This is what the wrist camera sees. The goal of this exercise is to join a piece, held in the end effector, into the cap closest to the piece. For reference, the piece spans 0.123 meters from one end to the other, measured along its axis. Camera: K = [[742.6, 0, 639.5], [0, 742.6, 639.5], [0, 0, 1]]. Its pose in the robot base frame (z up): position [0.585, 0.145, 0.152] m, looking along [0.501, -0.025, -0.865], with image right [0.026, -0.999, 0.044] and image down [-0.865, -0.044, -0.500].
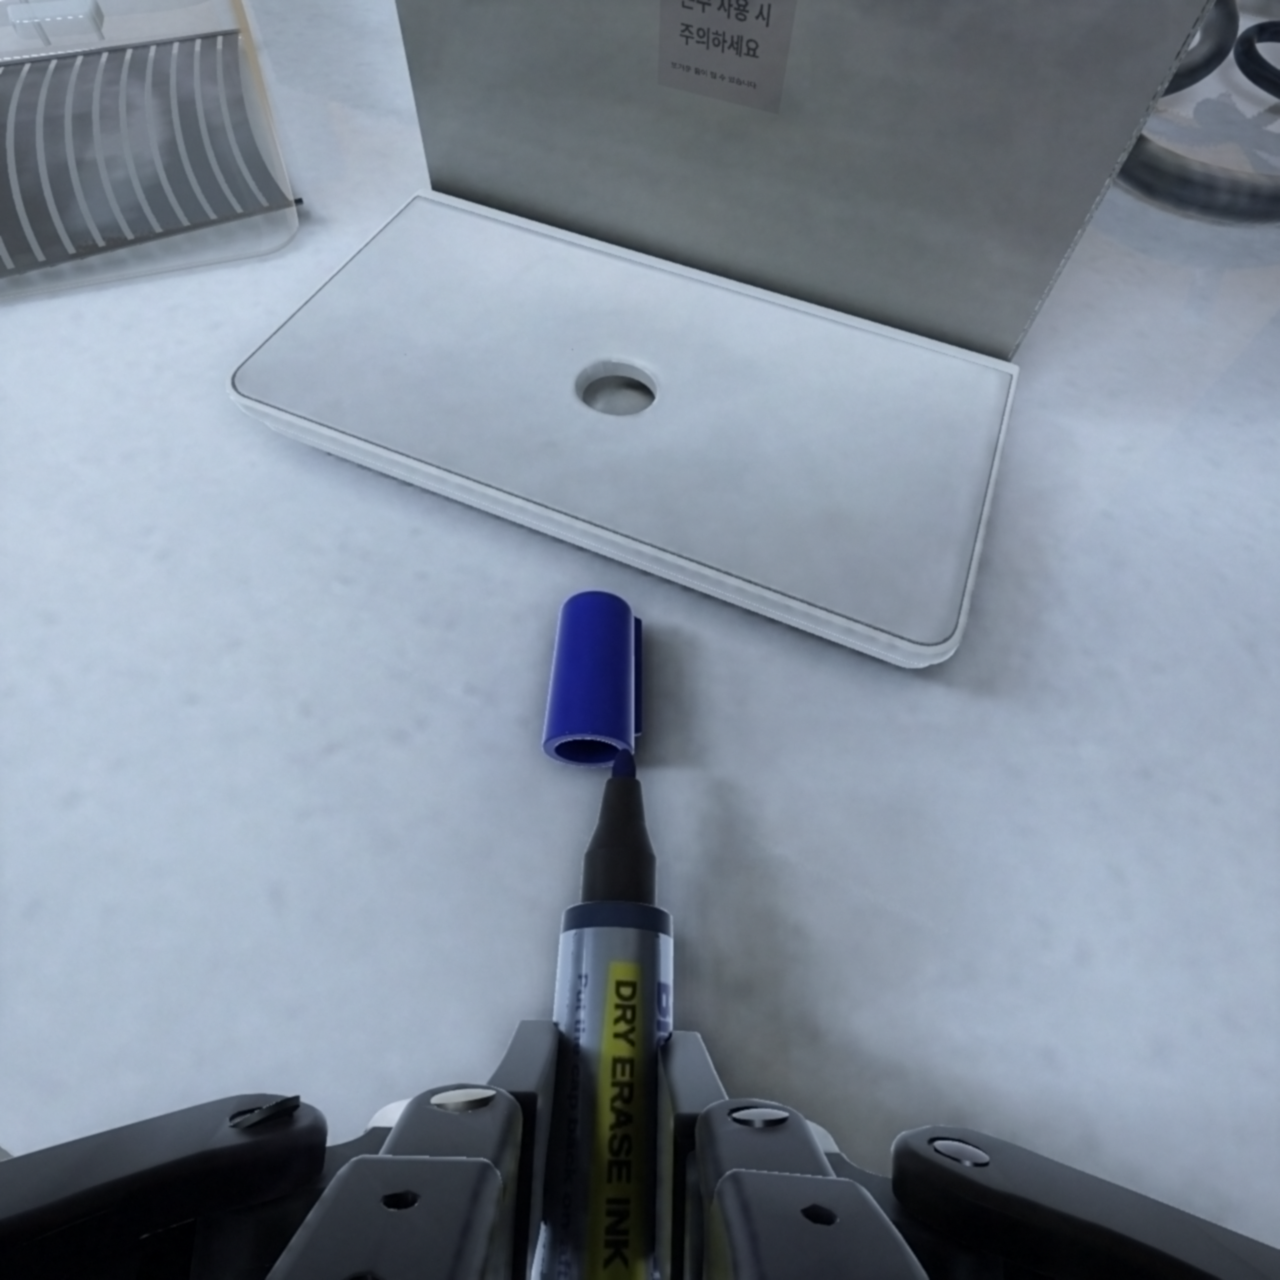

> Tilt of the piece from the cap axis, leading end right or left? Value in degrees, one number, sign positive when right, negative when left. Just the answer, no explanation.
0.4
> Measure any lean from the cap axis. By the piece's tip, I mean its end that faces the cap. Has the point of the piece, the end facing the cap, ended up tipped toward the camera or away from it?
Away from it
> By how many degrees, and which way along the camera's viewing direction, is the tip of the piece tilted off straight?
2.9° away from the camera
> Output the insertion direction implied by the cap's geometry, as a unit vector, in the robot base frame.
[1.00, 0.00, 0.00]
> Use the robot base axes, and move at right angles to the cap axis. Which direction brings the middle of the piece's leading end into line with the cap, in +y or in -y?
+y
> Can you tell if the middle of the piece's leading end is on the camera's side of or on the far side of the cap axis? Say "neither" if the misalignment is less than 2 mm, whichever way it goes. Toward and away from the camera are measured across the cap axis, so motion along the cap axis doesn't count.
Camera's side
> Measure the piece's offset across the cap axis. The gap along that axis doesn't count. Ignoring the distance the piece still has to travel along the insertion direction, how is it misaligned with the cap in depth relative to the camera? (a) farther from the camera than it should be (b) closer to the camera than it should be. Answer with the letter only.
b
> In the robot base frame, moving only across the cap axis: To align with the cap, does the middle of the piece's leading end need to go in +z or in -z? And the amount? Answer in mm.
-z, 9.3 mm
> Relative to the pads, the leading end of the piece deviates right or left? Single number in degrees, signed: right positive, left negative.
-0.6
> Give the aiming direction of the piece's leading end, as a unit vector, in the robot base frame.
[1.00, -0.01, -0.05]
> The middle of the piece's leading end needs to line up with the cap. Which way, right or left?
Left
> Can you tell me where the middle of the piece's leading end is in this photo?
(624, 748)
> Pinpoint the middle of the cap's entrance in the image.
(587, 751)
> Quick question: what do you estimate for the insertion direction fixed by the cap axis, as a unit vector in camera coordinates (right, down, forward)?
[0.03, -0.87, 0.50]
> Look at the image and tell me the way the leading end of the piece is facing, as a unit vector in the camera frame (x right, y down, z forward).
[0.03, -0.84, 0.54]
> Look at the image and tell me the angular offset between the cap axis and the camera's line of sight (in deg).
68.6°
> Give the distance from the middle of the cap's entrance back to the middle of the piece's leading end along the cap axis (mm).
2.8 mm
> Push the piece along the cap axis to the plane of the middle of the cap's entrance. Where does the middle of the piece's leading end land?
(625, 735)
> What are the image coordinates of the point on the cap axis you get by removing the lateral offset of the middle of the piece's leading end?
(587, 764)
